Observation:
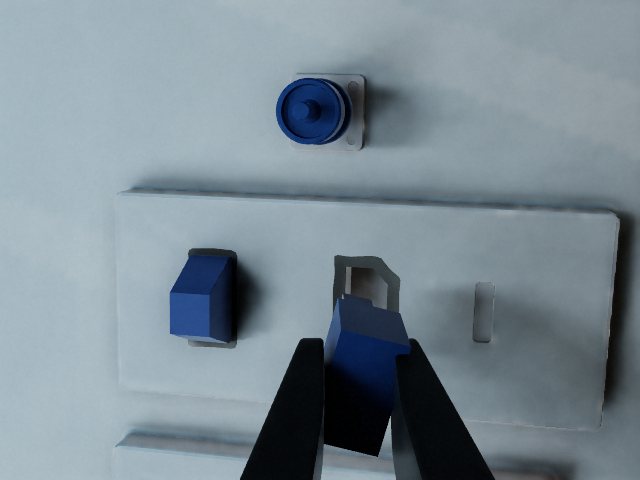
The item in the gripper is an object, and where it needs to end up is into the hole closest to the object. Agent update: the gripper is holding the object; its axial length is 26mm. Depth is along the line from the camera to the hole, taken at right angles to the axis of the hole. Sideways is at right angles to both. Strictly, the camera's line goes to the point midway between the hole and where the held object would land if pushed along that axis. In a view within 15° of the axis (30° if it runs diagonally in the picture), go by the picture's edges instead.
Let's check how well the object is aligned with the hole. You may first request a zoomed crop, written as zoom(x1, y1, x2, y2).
zoom(280, 230, 470, 420)
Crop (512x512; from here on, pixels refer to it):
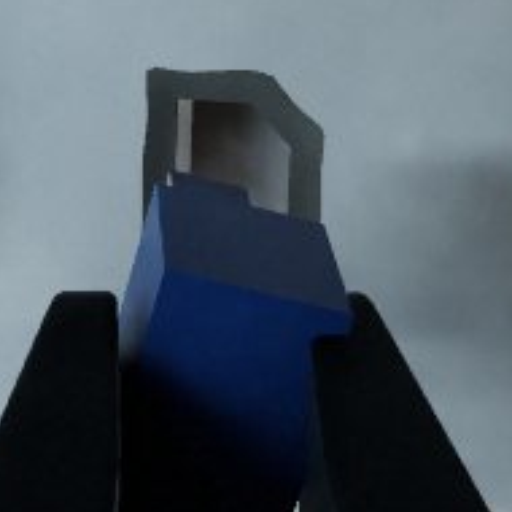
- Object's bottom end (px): (192,283)
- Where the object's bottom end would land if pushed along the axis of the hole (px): (228,205)
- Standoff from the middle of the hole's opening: 24 mm
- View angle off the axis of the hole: 15 degrees
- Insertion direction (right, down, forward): [0.17, -0.16, 0.97]
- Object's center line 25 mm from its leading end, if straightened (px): (142,395)
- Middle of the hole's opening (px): (229,205)

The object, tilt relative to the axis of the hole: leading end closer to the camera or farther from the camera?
Closer

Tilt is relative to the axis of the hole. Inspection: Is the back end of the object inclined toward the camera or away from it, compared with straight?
The back end is inclined 2° away from the camera.
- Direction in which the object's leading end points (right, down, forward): [0.00, -0.26, 0.97]
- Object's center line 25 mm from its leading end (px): (207,434)
